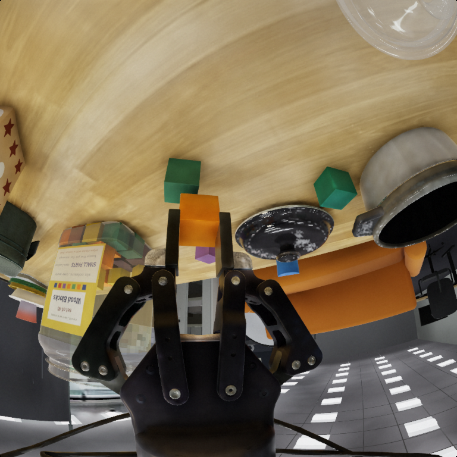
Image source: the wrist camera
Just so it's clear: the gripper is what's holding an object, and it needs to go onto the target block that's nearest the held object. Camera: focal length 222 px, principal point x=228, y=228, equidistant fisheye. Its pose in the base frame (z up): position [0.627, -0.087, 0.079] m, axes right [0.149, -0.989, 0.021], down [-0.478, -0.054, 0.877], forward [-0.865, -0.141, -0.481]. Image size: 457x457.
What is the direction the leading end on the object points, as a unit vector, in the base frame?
[-0.23, 0.04, -0.97]
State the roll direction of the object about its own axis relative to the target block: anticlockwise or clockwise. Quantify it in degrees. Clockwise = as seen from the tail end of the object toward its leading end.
Anticlockwise, 1°
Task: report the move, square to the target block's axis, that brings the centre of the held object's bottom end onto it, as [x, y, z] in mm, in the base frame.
[0.2, 13.6, 0.0]
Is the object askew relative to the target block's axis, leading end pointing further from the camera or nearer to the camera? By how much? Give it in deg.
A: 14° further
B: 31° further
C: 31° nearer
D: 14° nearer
A
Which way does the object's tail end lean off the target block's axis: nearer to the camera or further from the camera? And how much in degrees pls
Nearer, 14°
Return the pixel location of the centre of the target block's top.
x=180, y=194
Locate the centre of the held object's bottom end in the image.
x=197, y=207
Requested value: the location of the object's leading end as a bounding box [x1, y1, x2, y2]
[179, 192, 218, 221]
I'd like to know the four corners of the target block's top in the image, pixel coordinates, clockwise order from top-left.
x=163, y=182, x=199, y=185, x=195, y=205, x=164, y=202
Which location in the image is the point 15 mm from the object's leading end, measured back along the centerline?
x=197, y=222
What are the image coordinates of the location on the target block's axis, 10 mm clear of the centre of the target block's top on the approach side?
x=179, y=205
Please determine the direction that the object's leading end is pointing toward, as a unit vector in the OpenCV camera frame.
[-0.10, -0.74, 0.66]
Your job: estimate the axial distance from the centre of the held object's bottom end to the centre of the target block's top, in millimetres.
11 mm
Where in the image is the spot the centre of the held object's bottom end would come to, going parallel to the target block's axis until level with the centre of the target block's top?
x=198, y=195
